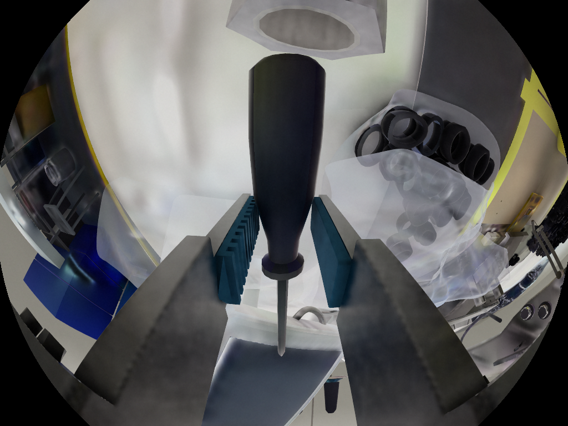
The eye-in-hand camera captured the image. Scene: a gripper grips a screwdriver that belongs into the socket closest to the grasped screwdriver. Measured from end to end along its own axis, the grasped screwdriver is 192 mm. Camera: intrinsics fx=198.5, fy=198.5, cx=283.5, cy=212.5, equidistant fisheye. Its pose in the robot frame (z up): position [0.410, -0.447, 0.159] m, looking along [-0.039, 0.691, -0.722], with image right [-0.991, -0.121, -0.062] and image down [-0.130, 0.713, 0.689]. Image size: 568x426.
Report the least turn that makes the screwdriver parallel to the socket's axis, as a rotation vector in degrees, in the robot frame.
[-1, 2, -6]

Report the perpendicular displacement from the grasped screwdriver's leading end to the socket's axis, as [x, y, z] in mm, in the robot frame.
[-4.9, -2.0, 5.7]

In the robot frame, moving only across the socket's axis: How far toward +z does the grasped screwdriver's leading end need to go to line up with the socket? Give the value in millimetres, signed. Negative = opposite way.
5.7

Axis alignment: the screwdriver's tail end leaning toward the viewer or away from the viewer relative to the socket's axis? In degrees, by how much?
toward, 0.7 degrees

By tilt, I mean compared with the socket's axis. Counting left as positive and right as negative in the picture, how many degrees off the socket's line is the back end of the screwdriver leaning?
-6.8°

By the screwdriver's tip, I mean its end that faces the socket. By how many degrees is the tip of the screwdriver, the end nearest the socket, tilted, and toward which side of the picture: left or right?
6.8° to the left

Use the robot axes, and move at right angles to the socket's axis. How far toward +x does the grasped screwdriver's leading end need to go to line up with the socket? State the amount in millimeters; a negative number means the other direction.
-4.9

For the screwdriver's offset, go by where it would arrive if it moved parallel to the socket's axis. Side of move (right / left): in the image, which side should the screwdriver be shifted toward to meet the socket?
Right

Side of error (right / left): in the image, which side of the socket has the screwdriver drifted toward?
Left

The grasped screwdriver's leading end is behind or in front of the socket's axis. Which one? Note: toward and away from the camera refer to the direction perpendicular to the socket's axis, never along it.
behind

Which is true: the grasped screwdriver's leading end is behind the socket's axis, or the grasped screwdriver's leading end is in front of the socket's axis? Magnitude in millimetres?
behind, 6.1 mm

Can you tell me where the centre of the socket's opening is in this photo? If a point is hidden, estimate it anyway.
(307, 32)

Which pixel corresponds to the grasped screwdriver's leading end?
(289, 61)

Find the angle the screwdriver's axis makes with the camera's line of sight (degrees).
70.6 degrees

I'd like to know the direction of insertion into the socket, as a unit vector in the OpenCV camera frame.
[0.13, -0.90, -0.42]

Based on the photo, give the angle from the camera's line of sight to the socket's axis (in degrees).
62.3 degrees

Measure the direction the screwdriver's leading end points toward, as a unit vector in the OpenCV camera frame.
[0.02, -0.91, -0.41]

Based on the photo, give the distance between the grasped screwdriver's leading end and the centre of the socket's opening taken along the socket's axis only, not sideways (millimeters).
11.1 mm

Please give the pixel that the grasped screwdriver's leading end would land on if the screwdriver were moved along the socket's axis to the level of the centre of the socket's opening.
(293, 37)

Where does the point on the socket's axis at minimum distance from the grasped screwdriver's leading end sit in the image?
(303, 58)
